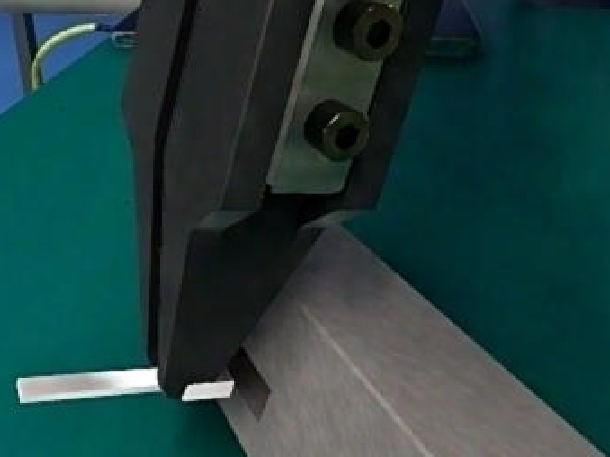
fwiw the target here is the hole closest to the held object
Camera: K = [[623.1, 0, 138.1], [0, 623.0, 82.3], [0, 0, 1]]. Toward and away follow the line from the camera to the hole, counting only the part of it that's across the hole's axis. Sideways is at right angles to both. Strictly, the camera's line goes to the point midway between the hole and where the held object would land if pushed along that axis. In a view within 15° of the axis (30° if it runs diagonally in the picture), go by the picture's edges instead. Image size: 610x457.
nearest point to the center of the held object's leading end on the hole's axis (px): [216, 380]

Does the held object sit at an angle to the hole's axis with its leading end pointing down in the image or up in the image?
up

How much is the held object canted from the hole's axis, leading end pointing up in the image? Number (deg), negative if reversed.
2.2
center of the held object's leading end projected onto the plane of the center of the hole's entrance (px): [251, 369]

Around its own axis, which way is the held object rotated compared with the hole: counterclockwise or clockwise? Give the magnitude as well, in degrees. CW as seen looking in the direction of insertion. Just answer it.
0.8° counterclockwise
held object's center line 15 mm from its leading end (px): [119, 377]
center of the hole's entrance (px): [247, 379]
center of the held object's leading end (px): [220, 370]
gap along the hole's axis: 5.1 mm

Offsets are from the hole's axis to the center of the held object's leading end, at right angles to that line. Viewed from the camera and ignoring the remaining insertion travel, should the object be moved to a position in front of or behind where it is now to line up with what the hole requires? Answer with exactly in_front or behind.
behind

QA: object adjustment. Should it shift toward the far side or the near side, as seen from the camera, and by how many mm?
Far side, 1.4 mm
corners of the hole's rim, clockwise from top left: [237, 338], [271, 390], [258, 424], [226, 369]

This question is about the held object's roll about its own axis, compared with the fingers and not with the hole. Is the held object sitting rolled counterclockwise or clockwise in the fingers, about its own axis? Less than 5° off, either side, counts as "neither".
neither

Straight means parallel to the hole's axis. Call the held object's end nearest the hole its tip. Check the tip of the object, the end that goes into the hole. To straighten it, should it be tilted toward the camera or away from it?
Away from it

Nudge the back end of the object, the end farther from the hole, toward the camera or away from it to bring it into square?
Toward the camera

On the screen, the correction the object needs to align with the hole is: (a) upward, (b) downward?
(b) downward

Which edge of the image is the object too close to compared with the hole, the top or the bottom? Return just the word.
top
